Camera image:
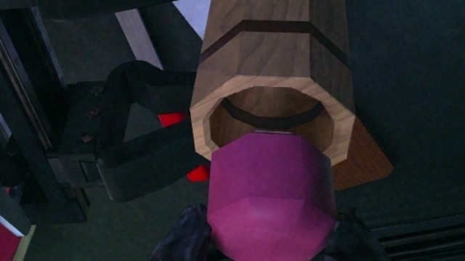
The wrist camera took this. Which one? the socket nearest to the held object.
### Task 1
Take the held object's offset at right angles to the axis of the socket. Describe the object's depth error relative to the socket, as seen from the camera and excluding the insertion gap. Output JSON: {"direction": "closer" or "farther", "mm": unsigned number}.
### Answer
{"direction": "closer", "mm": 7}
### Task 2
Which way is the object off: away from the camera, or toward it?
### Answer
toward
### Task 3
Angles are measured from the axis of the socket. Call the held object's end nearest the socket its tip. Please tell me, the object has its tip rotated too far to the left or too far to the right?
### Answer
Too far to the left.
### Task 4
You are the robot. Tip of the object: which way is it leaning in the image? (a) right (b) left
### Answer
b
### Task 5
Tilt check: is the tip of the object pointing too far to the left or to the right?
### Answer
left
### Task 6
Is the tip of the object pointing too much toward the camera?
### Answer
Yes
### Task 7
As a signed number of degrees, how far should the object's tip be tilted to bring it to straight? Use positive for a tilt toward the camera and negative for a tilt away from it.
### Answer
-2°
